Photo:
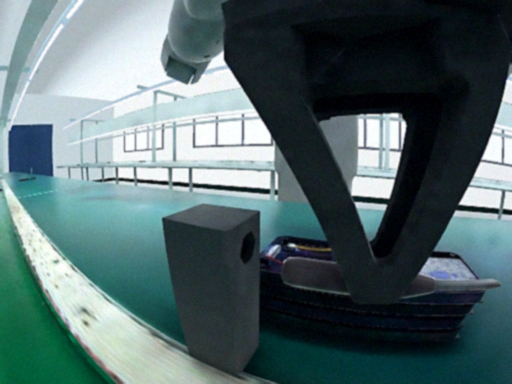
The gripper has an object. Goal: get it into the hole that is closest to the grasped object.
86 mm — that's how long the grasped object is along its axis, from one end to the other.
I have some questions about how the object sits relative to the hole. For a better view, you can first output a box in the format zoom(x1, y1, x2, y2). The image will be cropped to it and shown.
zoom(210, 200, 340, 330)
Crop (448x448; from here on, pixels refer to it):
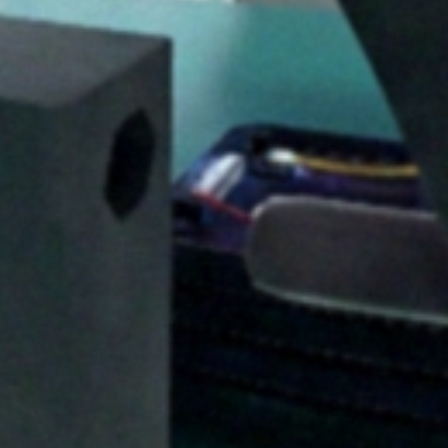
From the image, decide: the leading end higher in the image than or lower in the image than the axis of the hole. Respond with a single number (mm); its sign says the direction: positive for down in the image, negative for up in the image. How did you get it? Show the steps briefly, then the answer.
Leading end at (253, 240), hole at (131, 165)
Gap along the axis ≈ 12.5 mm
Pushed straight in, it lands at (140, 216)
Its miss has a component of 48.4 px down in the image
Scale that way ≈ 9.65 px/mm
Offset = 48.4 / 9.65 = 5.0 mm
Answer: 5.0
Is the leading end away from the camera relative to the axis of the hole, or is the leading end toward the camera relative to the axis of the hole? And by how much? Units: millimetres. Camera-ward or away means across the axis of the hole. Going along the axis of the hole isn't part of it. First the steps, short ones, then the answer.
Leading end at (253, 240), hole at (131, 165)
Gap along the axis ≈ 12.5 mm
Pushed straight in, it lands at (140, 216)
Its miss has a component of 19.7 px away from the camera
Scale that way ≈ 3.82 px/mm
Offset = 19.7 / 3.82 = 5.2 mm
Answer: 5.2 mm away
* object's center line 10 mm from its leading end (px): (352, 256)
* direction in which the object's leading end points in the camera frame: [-0.92, -0.08, 0.39]
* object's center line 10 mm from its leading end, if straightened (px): (352, 257)
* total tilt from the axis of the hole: 1°
